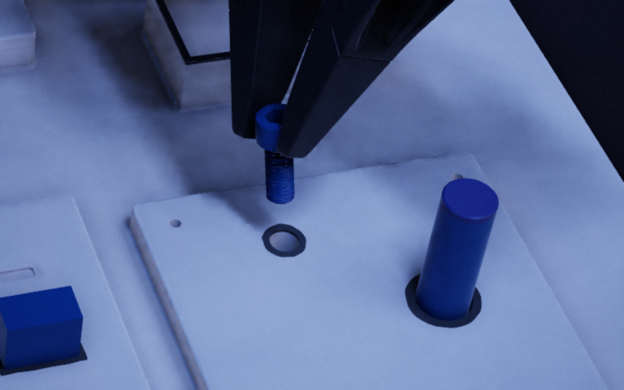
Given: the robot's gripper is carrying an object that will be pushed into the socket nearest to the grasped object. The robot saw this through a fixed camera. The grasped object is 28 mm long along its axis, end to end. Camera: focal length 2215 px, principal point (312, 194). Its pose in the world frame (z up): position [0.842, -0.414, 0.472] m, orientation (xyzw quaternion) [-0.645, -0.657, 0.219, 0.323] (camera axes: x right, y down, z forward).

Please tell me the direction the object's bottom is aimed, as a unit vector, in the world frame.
[0.12, 0.16, -0.98]

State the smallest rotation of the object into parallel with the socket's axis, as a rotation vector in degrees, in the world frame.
[-9, 7, 0]

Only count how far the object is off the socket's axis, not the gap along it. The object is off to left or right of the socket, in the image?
Left

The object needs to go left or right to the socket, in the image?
Right

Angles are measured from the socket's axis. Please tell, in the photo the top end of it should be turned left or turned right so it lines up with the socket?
right

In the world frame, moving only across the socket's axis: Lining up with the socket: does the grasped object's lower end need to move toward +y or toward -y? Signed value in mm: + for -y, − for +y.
-3.5

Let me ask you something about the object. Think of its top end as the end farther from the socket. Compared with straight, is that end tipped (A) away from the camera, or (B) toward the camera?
A

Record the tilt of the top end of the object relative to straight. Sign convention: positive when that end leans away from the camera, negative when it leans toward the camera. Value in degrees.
5°
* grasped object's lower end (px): (280, 196)
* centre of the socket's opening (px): (284, 240)
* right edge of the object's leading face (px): (294, 197)
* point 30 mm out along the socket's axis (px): (298, 166)
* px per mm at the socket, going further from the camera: 2.5
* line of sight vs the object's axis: 52°
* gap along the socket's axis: 17.8 mm
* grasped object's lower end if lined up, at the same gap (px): (292, 197)
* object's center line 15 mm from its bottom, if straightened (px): (287, 158)
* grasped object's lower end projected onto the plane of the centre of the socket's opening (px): (272, 239)
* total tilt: 11°
